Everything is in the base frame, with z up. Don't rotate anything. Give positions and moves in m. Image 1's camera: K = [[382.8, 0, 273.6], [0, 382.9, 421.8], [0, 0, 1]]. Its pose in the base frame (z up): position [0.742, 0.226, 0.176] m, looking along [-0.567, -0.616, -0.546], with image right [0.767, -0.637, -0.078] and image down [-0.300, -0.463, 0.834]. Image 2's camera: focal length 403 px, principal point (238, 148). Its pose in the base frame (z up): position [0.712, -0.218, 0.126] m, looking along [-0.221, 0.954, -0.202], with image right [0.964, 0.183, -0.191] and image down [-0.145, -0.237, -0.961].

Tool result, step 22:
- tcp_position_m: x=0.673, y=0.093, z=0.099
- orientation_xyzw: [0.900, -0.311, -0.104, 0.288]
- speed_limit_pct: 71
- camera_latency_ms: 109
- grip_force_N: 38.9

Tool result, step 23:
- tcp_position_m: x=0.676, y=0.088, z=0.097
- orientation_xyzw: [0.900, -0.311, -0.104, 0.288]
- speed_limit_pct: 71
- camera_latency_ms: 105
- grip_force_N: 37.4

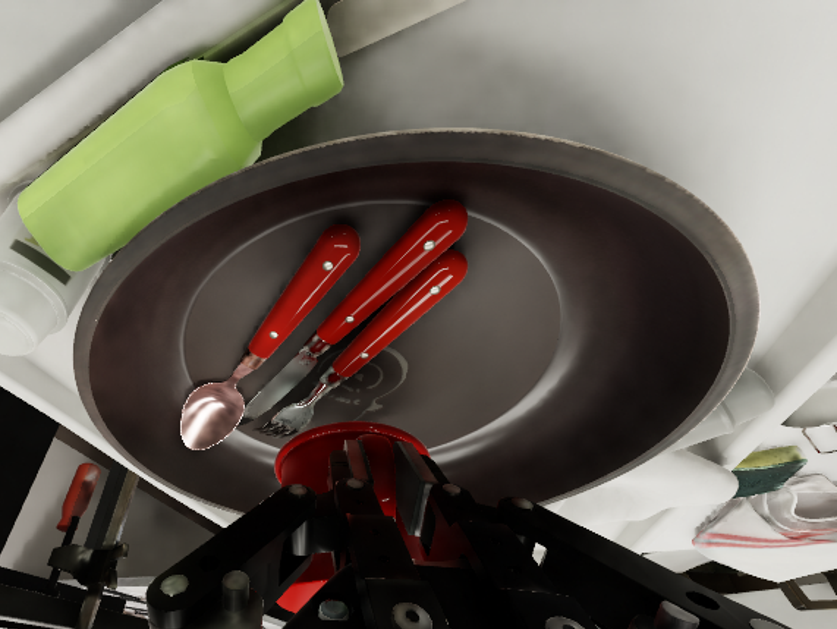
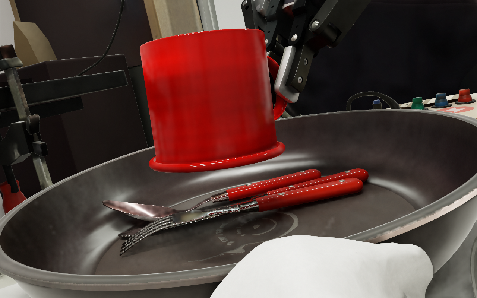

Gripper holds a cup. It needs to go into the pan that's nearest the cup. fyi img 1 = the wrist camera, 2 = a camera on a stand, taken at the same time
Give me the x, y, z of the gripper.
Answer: x=0.676, y=0.088, z=0.097

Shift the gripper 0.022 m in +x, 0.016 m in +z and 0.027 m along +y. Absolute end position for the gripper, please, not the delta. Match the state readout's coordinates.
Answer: x=0.698, y=0.115, z=0.113

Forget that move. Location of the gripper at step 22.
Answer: x=0.673, y=0.093, z=0.099
